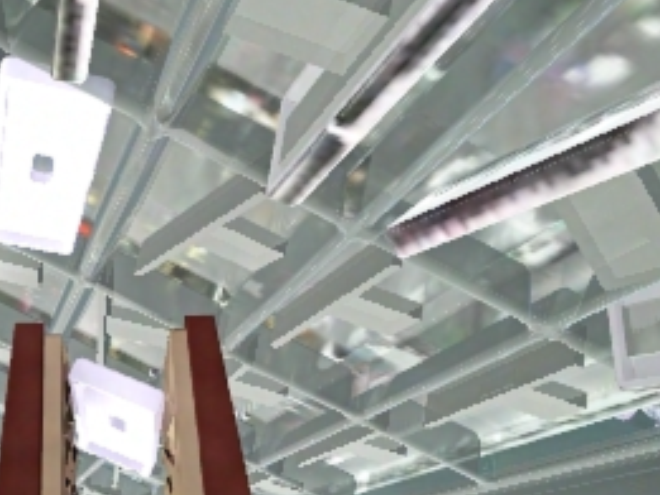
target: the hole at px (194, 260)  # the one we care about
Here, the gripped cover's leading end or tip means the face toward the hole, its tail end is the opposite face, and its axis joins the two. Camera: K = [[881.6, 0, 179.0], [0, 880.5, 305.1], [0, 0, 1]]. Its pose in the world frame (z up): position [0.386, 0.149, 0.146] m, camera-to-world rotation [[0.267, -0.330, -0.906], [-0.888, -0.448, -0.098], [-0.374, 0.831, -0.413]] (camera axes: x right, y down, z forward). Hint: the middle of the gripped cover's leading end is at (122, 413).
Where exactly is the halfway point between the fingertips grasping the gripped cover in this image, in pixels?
(117, 378)
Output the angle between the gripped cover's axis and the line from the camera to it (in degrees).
75°
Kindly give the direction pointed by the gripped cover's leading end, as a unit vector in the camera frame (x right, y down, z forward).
[0.38, -0.84, 0.38]
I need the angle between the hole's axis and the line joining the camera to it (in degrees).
63°
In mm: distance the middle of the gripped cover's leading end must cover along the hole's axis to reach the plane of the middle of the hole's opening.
14.2 mm
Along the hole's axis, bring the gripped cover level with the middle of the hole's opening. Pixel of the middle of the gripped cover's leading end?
(160, 329)
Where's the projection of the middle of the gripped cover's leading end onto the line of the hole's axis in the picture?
(149, 359)
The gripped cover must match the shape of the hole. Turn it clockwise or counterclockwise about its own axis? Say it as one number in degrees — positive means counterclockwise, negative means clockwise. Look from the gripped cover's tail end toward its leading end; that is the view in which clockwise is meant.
-12
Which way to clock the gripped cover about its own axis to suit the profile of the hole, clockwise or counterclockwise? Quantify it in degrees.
Clockwise, 12°
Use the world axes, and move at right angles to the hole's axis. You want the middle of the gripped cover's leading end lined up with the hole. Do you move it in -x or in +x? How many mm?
+x, 24.5 mm
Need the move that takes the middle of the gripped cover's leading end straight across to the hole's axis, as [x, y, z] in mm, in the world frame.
[24.5, 2.2, 0.0]
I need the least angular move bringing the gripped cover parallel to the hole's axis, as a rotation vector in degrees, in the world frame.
[0, 2, 0]
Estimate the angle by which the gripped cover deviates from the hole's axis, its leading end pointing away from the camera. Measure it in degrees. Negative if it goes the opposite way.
-2
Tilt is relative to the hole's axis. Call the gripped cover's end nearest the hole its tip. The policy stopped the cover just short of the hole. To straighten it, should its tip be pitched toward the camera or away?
Its tip should be pitched away from the camera.
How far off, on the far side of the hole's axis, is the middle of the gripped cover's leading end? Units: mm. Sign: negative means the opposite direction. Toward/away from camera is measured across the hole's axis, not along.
24.6
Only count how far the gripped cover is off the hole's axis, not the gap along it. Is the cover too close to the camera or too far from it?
Too far
